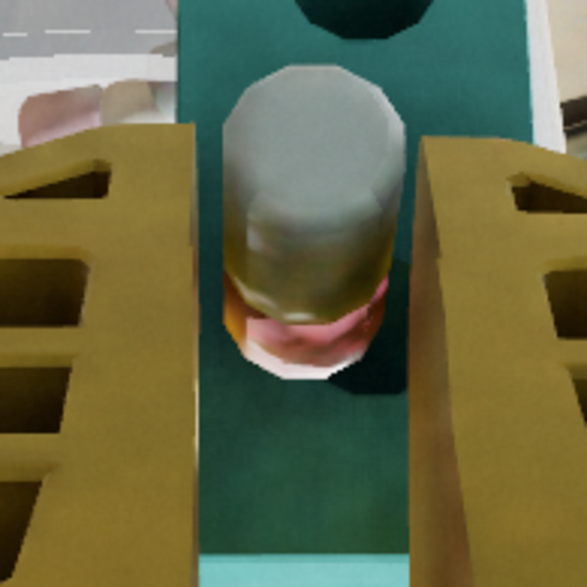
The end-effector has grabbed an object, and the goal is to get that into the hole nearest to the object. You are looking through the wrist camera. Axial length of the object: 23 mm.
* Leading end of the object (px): [302, 310]
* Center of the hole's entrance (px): [372, 325]
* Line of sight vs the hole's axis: 26°
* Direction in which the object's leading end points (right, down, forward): [0.01, 0.33, 0.94]
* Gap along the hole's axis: 10 mm
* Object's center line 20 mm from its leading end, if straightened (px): [313, 115]
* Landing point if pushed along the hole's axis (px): [298, 392]
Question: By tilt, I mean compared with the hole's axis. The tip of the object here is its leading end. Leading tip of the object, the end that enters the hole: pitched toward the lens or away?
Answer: Away
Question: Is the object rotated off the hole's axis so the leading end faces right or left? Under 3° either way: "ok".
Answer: ok
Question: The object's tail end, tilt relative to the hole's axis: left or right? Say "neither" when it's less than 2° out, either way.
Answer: neither
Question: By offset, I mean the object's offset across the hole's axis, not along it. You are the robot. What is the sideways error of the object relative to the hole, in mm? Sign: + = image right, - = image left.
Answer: -4 mm
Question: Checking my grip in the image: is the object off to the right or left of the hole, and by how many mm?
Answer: Left, 4 mm
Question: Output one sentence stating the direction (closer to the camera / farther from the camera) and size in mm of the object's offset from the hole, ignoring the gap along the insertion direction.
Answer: The object is 4 mm closer to the camera.
